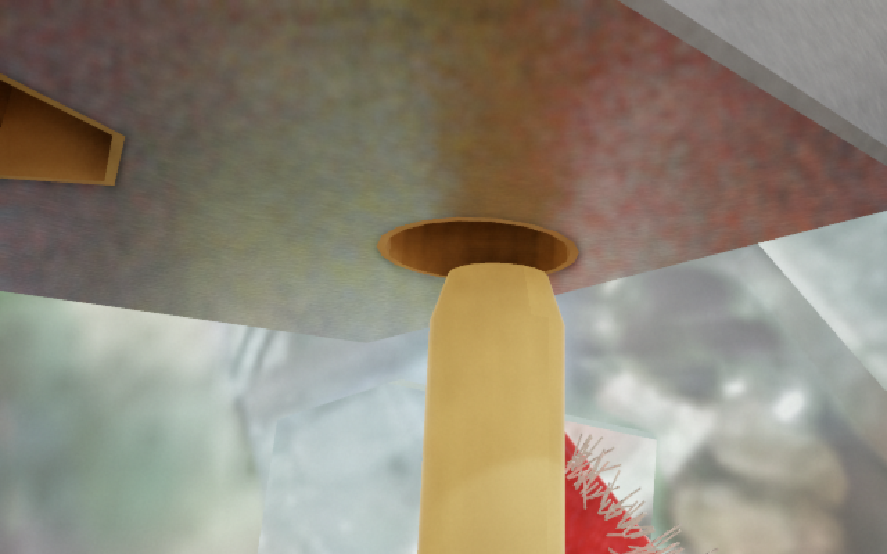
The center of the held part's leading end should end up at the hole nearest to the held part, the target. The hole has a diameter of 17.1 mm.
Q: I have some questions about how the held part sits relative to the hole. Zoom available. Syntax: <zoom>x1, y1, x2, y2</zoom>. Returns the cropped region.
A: <zoom>300, 110, 740, 550</zoom>
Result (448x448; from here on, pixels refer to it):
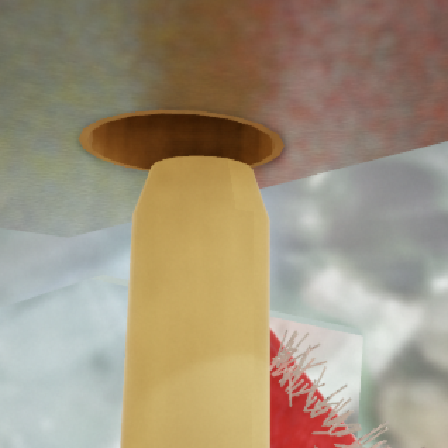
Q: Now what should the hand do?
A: Shift the held part 2.1 mm left and 4.3 mm to the near side. Then guide it straight in.
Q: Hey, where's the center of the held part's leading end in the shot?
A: [201, 170]
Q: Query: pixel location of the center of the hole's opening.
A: [180, 147]
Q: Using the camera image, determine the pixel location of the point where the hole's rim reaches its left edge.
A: [87, 144]
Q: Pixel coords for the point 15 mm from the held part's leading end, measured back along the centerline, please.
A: [197, 326]
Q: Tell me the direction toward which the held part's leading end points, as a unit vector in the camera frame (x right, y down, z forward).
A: [0.05, -0.96, 0.26]
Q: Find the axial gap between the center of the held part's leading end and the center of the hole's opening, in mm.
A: 0.9 mm
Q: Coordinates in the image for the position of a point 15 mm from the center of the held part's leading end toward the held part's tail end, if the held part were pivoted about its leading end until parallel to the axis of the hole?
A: [197, 326]
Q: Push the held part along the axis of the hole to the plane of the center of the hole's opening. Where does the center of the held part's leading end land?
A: [201, 161]
